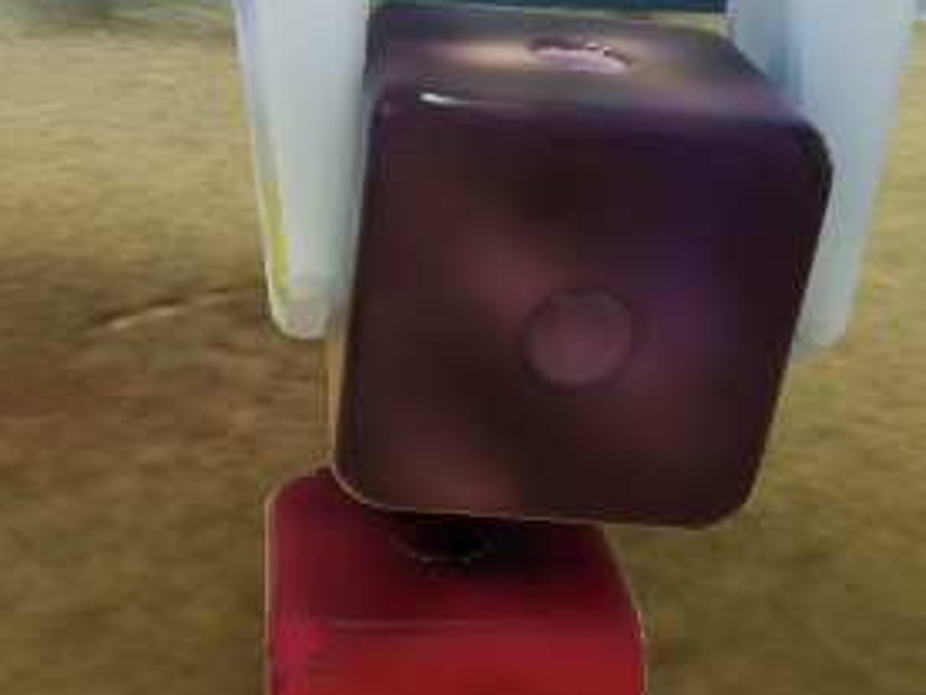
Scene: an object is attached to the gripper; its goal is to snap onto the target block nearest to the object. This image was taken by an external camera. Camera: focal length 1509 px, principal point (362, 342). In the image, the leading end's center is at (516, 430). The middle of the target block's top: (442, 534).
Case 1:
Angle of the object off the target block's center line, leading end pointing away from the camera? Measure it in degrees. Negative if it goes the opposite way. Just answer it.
2
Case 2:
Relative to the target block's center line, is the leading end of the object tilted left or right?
Left
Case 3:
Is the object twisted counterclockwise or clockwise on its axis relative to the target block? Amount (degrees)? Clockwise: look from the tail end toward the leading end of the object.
1° clockwise
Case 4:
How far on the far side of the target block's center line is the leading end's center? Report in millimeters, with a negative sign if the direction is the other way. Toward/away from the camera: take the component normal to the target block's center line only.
4.1
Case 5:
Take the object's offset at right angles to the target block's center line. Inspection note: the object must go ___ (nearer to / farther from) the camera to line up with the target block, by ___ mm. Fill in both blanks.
Nearer to, 4.1 mm
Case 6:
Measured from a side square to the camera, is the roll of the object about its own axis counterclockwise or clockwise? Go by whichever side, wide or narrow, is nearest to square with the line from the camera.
Counterclockwise
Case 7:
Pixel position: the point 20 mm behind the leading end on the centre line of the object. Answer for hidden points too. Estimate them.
(550, 230)
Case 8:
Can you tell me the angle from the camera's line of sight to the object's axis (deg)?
62
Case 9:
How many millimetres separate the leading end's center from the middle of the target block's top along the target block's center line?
9.2 mm
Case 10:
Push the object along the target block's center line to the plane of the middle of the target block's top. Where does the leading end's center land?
(510, 517)
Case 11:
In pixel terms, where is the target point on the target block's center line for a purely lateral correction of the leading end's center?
(446, 445)
